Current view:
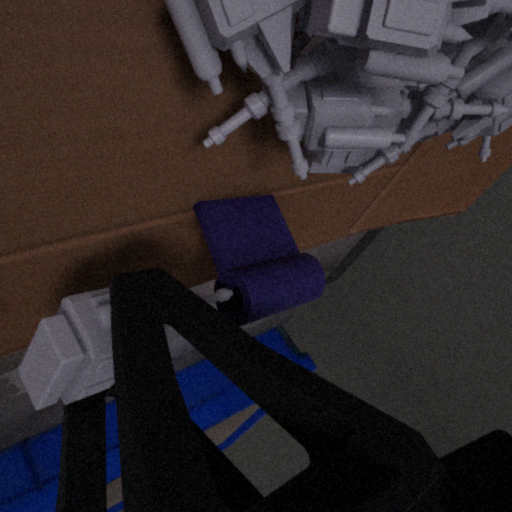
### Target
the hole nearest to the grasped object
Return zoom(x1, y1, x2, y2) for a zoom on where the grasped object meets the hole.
zoom(180, 240, 280, 340)
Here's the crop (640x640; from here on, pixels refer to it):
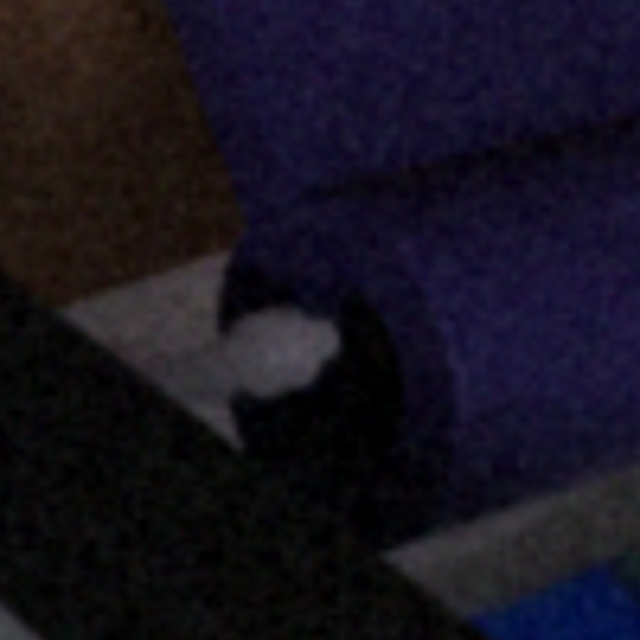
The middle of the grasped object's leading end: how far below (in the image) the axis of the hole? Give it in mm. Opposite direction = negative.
-2.0
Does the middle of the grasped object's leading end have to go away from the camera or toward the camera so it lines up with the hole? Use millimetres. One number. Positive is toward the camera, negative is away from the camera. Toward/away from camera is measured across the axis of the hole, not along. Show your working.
Leading end at [324, 337], hole at [331, 374]
Gap along the axis ≈ 2.0 mm
Pushed straight in, it lands at [352, 329]
Its miss has a component of 31.8 px toward the camera
Scale that way ≈ 11.66 px/mm
Offset = 31.8 / 11.66 = 2.7 mm
Answer: -2.7
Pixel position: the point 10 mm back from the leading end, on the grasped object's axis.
[186, 377]
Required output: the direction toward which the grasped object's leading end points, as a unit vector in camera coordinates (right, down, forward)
[0.66, -0.14, 0.74]
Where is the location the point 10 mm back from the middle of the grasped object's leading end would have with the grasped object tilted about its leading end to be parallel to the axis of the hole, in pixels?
[174, 379]
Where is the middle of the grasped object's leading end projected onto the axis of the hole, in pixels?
[303, 382]
